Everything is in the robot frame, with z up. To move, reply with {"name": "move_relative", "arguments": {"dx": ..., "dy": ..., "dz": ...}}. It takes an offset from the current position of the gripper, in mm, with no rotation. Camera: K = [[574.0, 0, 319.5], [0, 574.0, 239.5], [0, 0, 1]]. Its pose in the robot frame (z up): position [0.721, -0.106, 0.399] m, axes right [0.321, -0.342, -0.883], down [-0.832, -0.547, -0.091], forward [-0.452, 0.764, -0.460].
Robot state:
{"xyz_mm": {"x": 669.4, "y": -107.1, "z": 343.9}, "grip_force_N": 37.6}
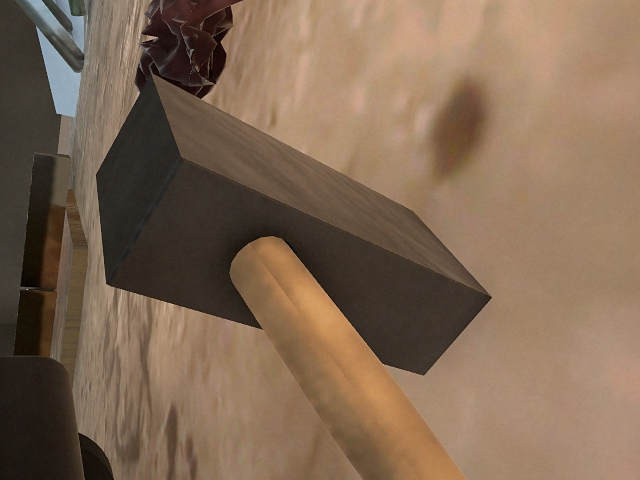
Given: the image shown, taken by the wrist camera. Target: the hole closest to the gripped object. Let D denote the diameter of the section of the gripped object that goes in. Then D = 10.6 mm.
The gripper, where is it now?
{"x": 669.4, "y": -107.1, "z": 343.9}
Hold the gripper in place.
{"name": "move_relative", "arguments": {"dx": 0.0, "dy": 0.0, "dz": 0.0}}
